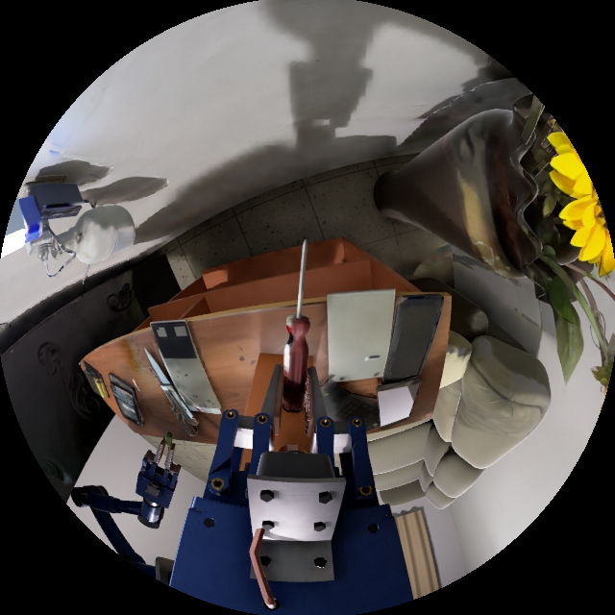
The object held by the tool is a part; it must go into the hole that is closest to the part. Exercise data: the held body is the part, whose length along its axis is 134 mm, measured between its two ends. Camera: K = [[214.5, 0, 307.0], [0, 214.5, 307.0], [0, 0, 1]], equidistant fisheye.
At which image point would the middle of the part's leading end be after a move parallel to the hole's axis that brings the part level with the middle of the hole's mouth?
(293, 406)
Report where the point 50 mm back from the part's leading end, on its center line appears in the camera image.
(296, 357)
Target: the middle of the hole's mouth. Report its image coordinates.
(293, 403)
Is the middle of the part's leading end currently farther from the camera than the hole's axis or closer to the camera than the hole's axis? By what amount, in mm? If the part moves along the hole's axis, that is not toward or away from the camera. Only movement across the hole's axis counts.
Closer, 4 mm
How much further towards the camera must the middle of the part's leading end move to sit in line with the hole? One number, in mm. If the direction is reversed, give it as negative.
-4
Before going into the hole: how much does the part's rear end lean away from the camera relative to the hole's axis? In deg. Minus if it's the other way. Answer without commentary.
+5
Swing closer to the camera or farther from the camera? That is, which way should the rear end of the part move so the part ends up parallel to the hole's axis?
Closer
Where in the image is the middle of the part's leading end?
(293, 403)
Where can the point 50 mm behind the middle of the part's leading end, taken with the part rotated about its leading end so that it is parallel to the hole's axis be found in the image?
(295, 360)
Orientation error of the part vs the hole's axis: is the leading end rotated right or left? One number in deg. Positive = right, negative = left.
-1
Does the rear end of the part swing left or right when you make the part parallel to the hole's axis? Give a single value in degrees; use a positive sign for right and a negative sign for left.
-1
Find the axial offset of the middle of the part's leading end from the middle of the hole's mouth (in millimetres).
5 mm
